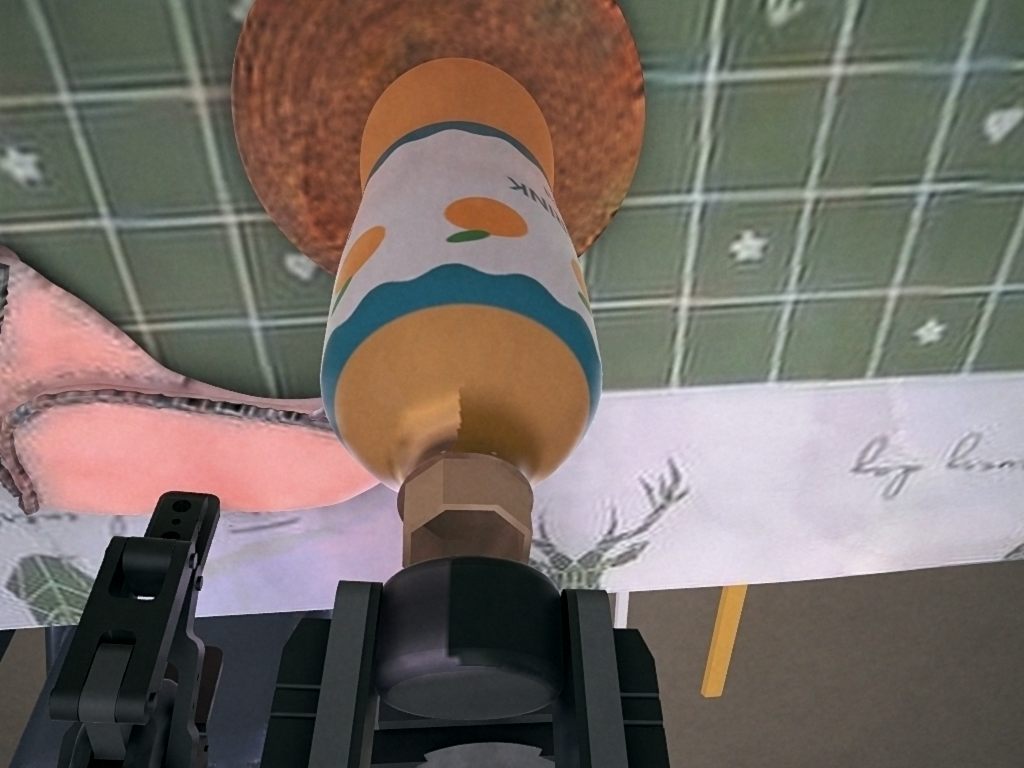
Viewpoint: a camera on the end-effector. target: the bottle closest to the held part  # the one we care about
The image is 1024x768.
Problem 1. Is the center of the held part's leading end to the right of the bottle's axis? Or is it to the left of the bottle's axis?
right
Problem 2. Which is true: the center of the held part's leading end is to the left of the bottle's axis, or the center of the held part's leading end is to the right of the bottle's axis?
right
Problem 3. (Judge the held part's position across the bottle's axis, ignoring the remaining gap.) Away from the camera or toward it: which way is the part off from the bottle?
toward
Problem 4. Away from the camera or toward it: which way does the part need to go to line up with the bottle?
away
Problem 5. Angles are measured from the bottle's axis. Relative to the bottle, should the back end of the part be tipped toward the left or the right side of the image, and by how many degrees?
Toward the right side, 2 degrees
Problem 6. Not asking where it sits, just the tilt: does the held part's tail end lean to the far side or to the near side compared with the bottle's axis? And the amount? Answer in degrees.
15° to the far side
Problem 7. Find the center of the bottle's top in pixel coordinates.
(466, 550)
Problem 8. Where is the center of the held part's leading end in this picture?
(470, 589)
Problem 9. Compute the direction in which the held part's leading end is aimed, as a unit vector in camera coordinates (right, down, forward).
[-0.01, -0.80, 0.61]
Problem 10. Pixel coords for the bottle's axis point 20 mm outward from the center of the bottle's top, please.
(468, 645)
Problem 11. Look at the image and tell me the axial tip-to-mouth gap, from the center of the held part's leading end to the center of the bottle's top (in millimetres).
11.0
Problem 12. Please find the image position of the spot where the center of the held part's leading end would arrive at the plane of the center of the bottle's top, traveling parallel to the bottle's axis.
(469, 539)
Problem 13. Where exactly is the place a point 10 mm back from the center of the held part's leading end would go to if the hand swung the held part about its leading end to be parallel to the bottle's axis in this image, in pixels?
(471, 640)
